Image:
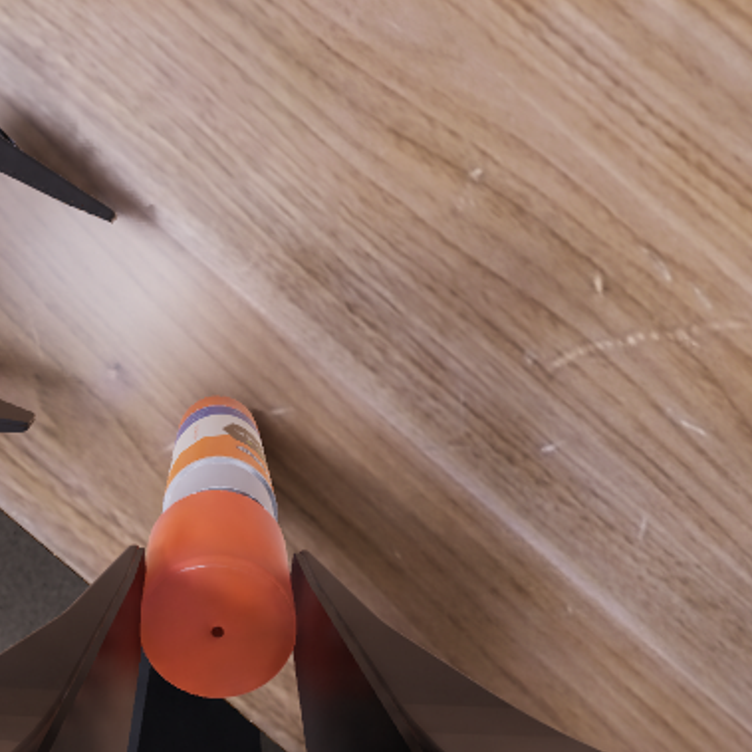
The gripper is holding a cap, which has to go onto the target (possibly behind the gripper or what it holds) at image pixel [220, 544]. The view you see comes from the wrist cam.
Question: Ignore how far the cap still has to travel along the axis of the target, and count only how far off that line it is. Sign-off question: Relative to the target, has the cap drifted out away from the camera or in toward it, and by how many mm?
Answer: In toward the camera, 1.8 mm
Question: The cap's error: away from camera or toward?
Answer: Toward the camera.
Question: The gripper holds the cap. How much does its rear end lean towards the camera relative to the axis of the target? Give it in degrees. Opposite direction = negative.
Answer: -8
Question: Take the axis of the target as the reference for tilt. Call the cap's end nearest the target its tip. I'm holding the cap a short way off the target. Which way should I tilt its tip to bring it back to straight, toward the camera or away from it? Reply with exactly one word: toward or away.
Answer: away
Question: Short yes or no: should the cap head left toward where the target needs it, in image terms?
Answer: No
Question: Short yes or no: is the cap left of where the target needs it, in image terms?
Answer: Yes
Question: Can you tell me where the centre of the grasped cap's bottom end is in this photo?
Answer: (216, 553)
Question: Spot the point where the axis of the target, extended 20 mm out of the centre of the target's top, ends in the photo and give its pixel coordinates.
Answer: (221, 586)
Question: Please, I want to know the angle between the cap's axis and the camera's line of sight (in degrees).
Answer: 30°
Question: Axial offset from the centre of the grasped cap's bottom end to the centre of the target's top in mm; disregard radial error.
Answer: 9.3 mm
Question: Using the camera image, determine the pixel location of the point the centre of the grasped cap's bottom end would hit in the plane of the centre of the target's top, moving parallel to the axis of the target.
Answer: (216, 536)
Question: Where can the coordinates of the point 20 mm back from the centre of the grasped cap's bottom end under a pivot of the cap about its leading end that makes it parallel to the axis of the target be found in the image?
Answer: (216, 600)
